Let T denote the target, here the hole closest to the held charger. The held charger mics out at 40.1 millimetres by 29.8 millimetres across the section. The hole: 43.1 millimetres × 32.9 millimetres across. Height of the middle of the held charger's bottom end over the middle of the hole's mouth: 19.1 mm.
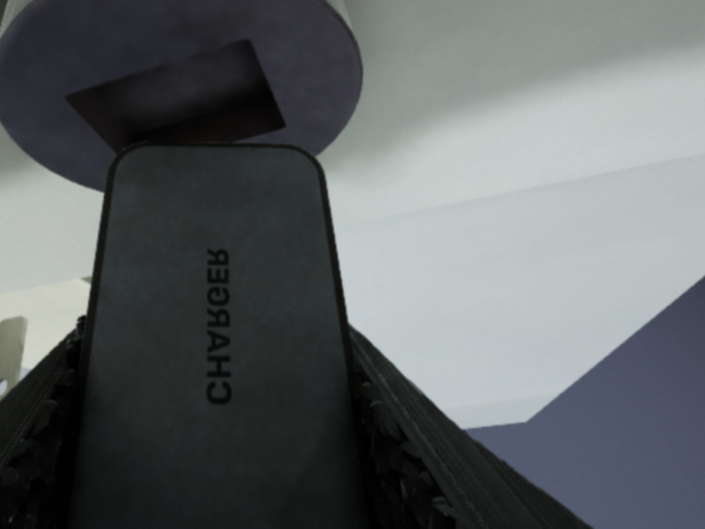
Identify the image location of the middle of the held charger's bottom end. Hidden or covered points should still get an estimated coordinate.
(214, 180)

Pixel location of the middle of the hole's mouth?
(181, 112)

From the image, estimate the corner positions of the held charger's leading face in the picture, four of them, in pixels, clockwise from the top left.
(127, 138), (304, 141), (283, 214), (140, 212)

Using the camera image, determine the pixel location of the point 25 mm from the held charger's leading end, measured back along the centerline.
(214, 297)

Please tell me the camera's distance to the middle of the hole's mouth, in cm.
12.2 cm

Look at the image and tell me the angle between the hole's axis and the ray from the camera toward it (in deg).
51

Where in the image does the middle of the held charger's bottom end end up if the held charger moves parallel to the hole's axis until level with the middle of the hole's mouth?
(208, 111)

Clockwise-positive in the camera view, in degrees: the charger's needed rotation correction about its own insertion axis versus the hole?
-22°

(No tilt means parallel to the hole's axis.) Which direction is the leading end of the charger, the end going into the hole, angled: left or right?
right

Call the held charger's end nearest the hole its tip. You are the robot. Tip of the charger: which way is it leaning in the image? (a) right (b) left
a

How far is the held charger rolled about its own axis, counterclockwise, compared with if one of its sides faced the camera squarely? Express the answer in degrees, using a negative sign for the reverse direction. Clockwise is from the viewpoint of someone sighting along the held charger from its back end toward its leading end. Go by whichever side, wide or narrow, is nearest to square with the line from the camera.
-2
